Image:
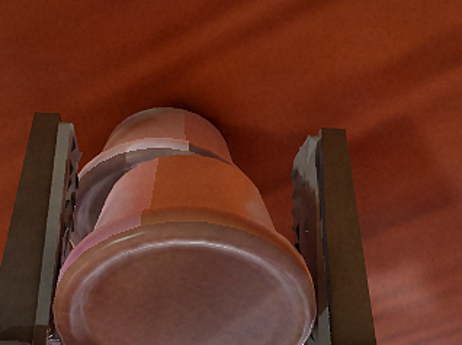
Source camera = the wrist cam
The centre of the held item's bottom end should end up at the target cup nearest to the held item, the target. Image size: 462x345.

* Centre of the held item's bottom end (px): (184, 216)
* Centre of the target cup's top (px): (162, 230)
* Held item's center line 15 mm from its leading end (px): (184, 274)
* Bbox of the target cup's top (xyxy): [64, 151, 260, 295]
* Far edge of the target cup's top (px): (159, 296)
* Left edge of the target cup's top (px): (63, 225)
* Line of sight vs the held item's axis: 40.8 degrees
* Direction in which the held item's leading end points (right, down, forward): [0.00, -0.61, 0.79]
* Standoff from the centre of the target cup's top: 8 mm
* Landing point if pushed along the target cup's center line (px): (185, 189)
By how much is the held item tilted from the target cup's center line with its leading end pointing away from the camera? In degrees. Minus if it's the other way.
+0.7
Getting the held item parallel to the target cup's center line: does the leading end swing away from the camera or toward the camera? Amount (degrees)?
0.7 degrees toward
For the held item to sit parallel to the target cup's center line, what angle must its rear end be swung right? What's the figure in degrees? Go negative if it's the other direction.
-1.1
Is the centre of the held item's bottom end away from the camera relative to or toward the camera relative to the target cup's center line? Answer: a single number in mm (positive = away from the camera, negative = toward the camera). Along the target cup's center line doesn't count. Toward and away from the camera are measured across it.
-11
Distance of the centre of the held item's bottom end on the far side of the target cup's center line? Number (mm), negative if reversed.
-11
